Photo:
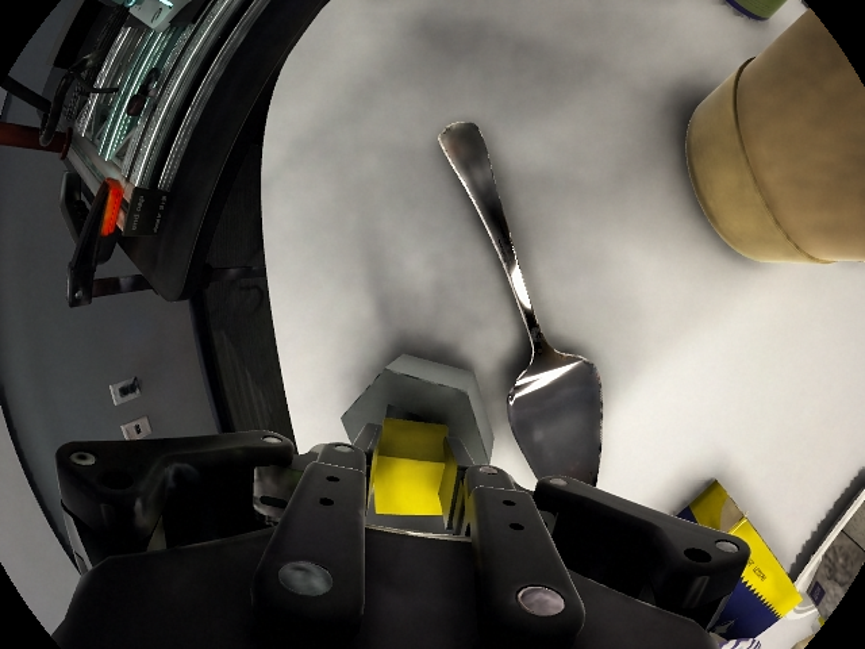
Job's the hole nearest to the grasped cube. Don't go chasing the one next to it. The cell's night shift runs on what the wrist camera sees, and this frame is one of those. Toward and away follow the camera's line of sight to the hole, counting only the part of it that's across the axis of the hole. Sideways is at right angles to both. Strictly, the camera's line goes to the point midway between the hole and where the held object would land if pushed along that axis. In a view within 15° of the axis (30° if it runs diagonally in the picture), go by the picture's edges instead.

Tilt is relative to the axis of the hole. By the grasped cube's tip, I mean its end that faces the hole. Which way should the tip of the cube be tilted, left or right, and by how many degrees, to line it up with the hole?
Right, 12 degrees
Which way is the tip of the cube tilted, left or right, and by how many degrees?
Left, 12 degrees
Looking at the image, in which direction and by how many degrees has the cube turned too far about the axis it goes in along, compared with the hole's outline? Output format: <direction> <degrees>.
counterclockwise 9
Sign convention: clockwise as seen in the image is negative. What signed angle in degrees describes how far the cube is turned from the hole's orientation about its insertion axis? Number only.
9
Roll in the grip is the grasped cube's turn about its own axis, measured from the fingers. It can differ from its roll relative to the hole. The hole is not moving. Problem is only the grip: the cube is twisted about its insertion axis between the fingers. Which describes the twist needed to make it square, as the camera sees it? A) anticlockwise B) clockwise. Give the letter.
B
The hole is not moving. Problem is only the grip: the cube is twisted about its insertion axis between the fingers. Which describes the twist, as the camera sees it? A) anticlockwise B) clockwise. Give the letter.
A
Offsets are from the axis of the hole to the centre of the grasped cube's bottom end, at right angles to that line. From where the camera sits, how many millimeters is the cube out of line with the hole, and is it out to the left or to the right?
3 mm, to the right
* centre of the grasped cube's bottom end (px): [415, 448]
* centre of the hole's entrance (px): [411, 443]
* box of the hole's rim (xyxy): [379, 405, 446, 473]
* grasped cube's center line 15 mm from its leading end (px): [412, 468]
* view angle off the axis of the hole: 34 degrees
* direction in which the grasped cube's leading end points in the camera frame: [0.04, -0.22, 0.97]
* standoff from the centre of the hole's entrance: 4 mm
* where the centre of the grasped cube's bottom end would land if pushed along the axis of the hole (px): [417, 444]
